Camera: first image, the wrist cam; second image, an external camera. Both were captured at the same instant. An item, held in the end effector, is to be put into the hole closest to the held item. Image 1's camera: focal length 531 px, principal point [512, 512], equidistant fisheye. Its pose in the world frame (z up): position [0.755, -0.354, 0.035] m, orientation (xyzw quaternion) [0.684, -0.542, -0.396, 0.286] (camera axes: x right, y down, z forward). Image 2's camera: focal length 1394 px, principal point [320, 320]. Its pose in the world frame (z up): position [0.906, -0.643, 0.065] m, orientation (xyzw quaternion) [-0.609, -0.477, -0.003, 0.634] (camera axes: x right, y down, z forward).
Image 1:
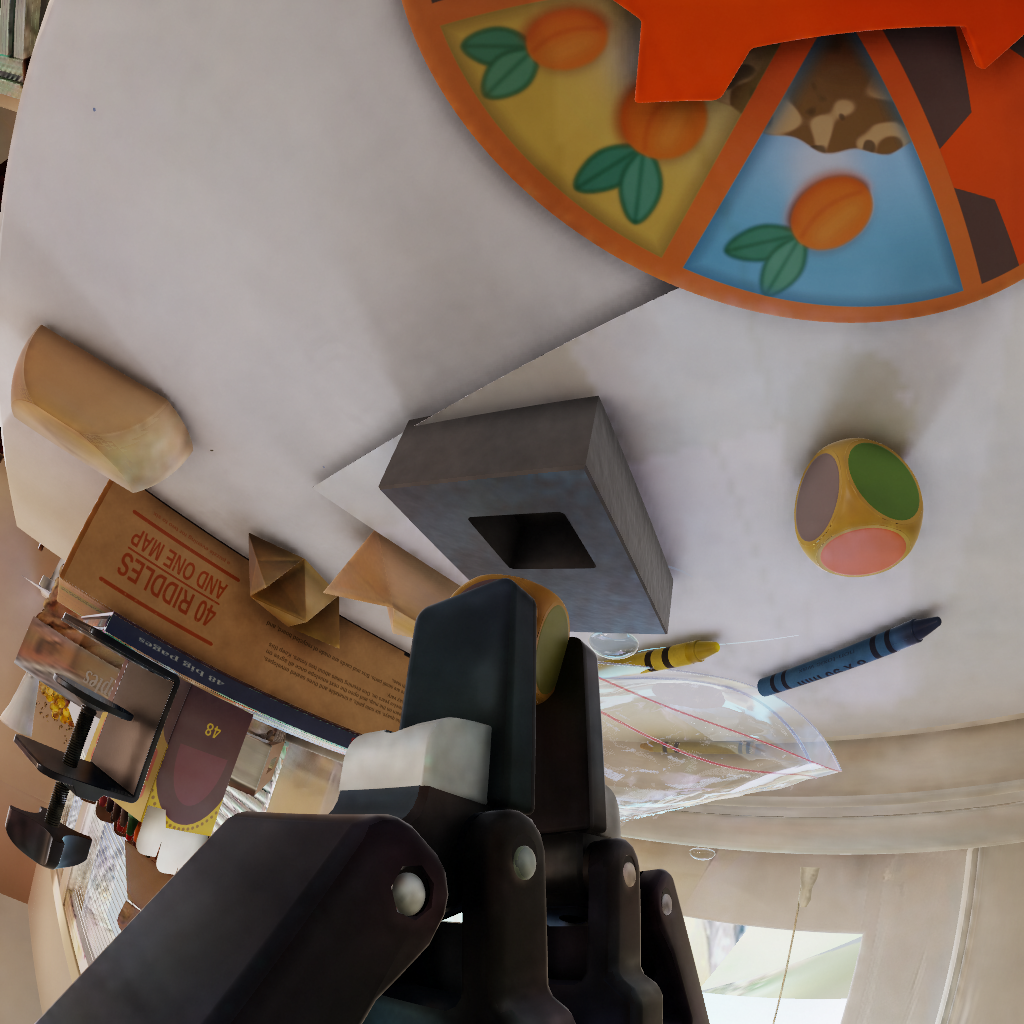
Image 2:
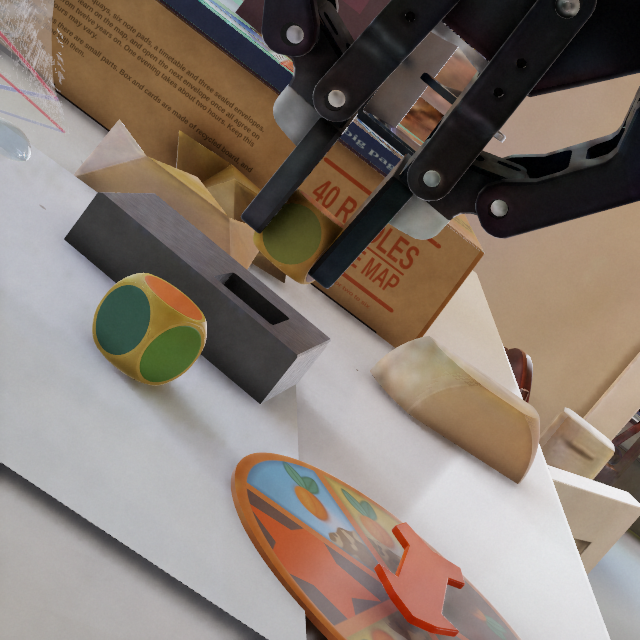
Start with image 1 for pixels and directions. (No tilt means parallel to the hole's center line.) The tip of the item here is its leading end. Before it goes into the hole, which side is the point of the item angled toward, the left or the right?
It's angled toward the right.
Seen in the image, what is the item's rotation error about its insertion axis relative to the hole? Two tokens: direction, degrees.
clockwise 6.2
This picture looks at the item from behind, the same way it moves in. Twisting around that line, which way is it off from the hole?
Clockwise.
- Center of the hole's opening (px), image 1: [533, 543]
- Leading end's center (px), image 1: [519, 597]
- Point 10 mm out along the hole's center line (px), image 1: [522, 586]
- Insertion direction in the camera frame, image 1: [0.23, -0.82, 0.52]
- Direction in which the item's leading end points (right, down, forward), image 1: [0.29, -0.81, 0.52]
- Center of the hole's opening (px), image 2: [252, 298]
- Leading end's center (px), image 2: [279, 263]
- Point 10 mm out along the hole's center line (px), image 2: [274, 270]
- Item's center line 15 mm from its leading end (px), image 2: [313, 222]
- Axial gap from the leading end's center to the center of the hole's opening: 12.3 mm
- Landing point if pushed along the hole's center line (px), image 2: [252, 297]
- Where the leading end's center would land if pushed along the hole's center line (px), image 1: [533, 543]
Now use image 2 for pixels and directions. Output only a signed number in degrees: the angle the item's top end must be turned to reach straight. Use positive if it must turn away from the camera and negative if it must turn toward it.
-2.8
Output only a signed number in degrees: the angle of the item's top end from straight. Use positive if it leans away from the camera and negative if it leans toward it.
2.8
